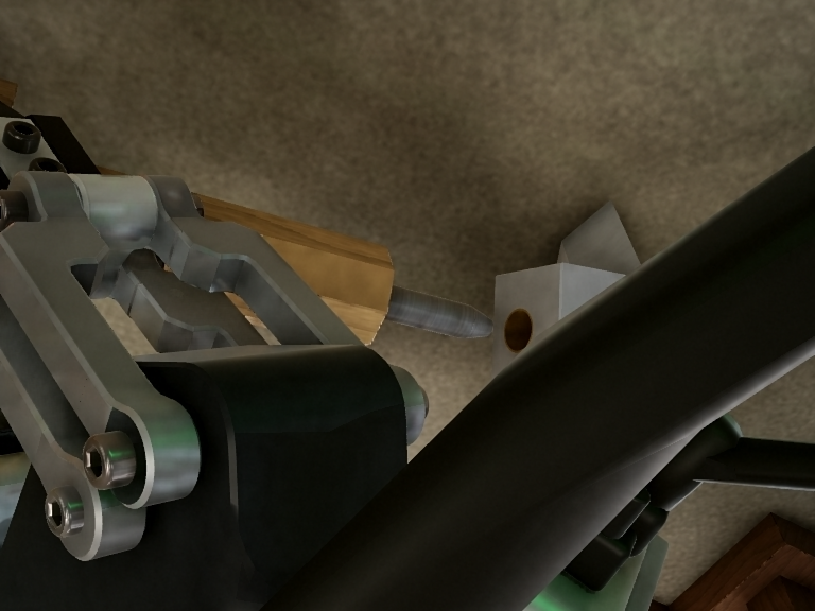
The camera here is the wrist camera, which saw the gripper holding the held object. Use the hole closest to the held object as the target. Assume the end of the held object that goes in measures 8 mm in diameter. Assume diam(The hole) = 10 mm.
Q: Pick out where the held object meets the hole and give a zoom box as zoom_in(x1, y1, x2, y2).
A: zoom_in(370, 260, 580, 470)
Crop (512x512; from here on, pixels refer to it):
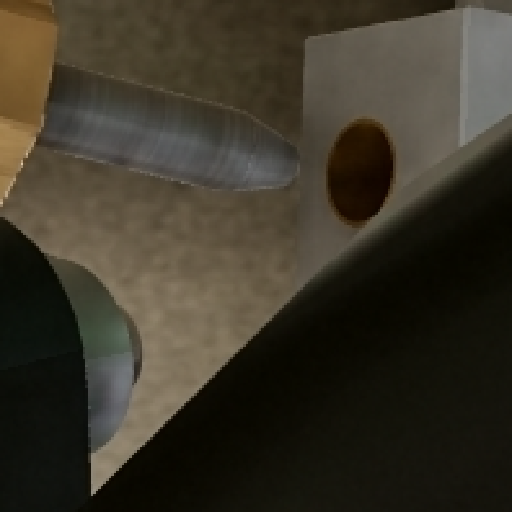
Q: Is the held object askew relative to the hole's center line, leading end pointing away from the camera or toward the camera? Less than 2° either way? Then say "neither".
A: toward
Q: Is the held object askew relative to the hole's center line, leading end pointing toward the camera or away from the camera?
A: toward
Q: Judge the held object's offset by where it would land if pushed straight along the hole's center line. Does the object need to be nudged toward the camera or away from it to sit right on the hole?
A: Away from it
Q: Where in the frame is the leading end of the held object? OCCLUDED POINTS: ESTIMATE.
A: (290, 165)
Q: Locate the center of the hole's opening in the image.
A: (360, 172)
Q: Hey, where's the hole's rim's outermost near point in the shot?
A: (392, 176)
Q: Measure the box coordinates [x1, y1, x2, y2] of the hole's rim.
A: [328, 122, 392, 221]
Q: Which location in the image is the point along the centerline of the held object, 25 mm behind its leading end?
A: (55, 106)
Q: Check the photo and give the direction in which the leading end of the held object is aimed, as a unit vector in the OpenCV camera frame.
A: [0.89, 0.23, 0.39]
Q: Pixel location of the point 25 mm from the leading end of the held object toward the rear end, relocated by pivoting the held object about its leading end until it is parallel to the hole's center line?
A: (70, 135)
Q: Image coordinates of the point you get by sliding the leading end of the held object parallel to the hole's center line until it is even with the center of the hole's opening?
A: (396, 180)
